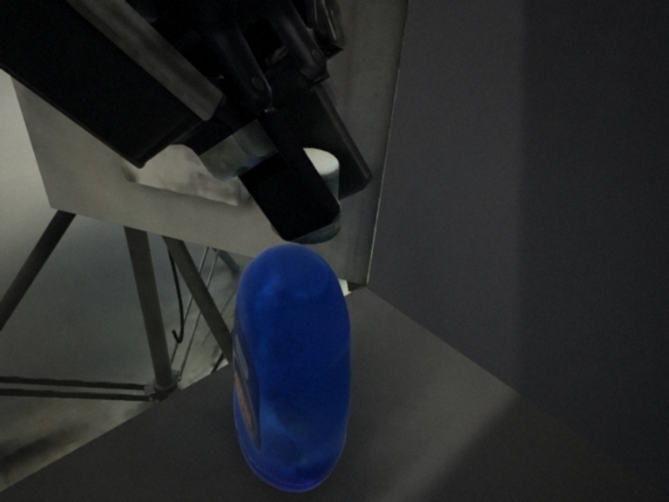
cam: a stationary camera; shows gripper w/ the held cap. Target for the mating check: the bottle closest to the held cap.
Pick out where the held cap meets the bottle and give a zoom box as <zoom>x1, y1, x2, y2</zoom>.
<zoom>250, 180, 360, 290</zoom>
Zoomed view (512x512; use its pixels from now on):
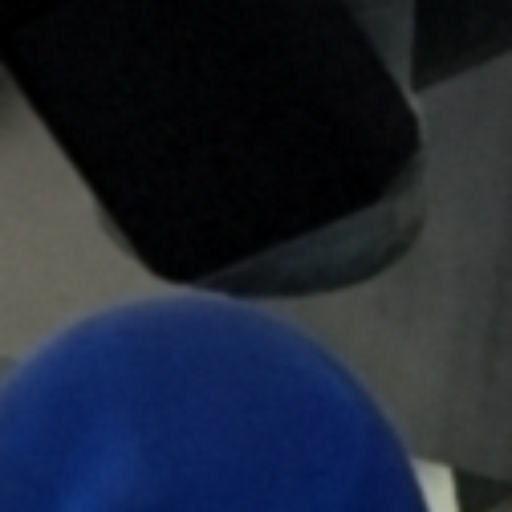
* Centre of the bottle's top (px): [199, 360]
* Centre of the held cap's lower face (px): [259, 201]
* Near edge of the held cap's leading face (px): [256, 301]
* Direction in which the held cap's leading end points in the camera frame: [-0.09, 0.79, 0.60]
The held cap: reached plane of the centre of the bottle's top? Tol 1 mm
No
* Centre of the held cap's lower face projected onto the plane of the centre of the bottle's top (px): [251, 356]
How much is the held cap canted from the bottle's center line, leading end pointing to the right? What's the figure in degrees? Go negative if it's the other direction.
-1
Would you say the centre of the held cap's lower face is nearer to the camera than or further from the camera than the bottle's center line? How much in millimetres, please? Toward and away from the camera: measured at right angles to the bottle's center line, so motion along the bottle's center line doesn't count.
0.7 mm further
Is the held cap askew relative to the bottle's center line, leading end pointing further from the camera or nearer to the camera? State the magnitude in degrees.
1° further
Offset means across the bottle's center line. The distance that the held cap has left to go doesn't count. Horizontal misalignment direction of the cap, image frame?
right
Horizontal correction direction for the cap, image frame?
left
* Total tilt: 1°
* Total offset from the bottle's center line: 4.2 mm
